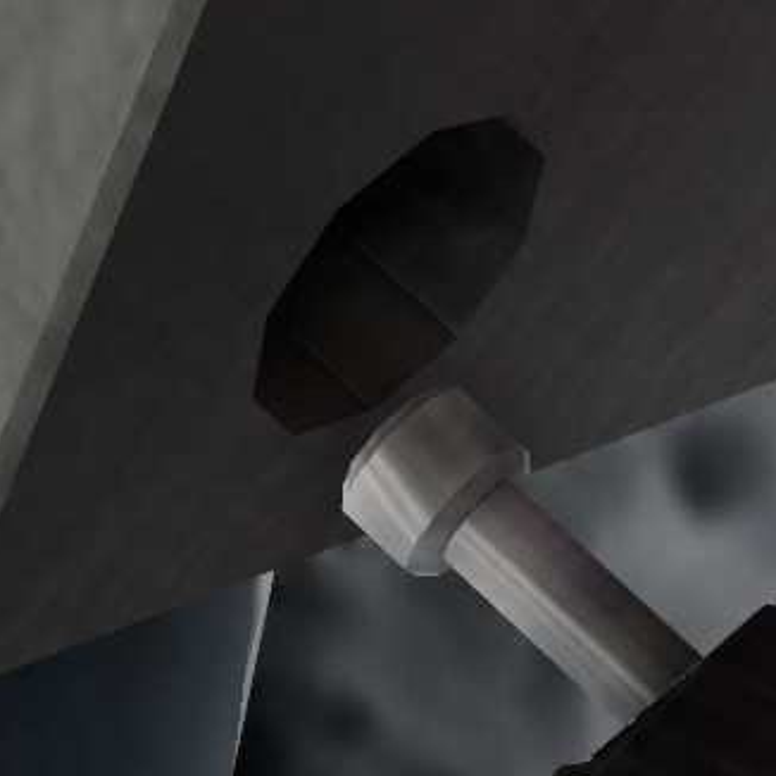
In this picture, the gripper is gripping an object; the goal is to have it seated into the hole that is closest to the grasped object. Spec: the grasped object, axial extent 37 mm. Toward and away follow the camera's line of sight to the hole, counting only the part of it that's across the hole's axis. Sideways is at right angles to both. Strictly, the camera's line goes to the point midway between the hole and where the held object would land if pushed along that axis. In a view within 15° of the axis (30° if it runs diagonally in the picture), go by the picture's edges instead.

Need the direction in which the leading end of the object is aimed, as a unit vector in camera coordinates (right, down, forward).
[-0.72, -0.63, 0.28]
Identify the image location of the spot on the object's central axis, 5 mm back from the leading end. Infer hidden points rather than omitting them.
[539, 577]
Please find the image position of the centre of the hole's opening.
[401, 276]
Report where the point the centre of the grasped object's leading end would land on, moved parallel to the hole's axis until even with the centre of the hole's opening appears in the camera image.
[313, 367]
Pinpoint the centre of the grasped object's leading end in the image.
[392, 441]
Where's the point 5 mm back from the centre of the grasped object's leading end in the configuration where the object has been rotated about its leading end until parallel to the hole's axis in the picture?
[533, 571]
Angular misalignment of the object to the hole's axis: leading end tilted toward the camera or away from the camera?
toward
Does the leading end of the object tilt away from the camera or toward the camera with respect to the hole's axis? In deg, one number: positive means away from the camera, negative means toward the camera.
-8
